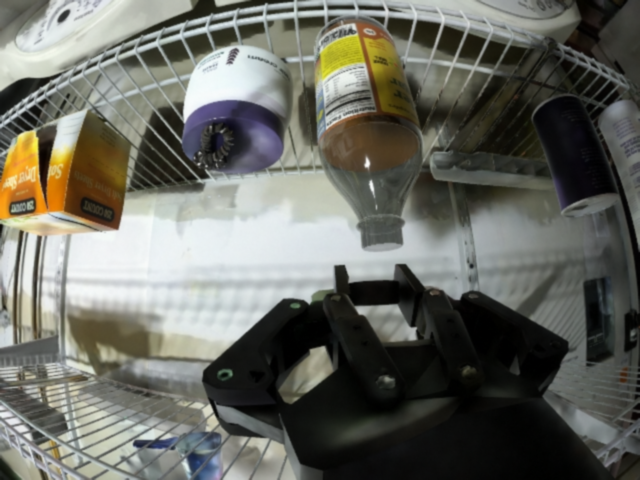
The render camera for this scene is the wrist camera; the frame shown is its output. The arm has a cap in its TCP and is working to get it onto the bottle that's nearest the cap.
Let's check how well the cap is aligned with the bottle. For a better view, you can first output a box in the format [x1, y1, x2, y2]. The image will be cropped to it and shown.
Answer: [330, 200, 440, 310]
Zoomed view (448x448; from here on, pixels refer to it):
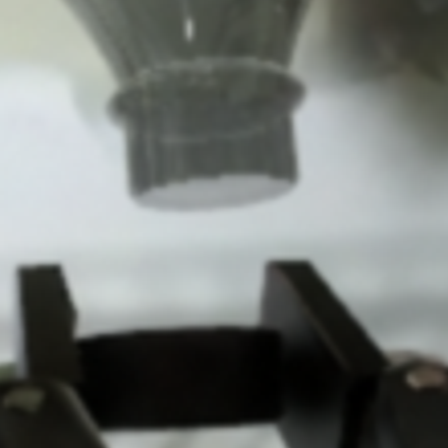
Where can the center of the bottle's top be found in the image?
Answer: [213, 195]
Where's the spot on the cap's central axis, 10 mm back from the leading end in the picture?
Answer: [178, 409]
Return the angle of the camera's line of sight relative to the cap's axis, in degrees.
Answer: 84°
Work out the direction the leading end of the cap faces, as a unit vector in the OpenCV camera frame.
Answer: [-0.01, -0.97, 0.25]
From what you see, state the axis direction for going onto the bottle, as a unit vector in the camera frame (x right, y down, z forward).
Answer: [-0.02, -0.97, 0.25]
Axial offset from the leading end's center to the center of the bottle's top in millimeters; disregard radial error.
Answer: 20 mm
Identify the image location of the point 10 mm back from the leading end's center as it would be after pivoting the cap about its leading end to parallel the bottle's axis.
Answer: [178, 409]
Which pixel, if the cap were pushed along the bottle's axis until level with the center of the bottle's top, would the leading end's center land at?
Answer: [167, 201]
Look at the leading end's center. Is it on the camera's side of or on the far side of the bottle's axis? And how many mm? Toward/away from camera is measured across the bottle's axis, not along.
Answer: Hard to tell from this view: somewhere between 7 mm to the camera's side and 5 mm to the far side. A closer look or another angle would help.
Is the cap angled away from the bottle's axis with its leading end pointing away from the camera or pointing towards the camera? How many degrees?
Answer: Away, 1°
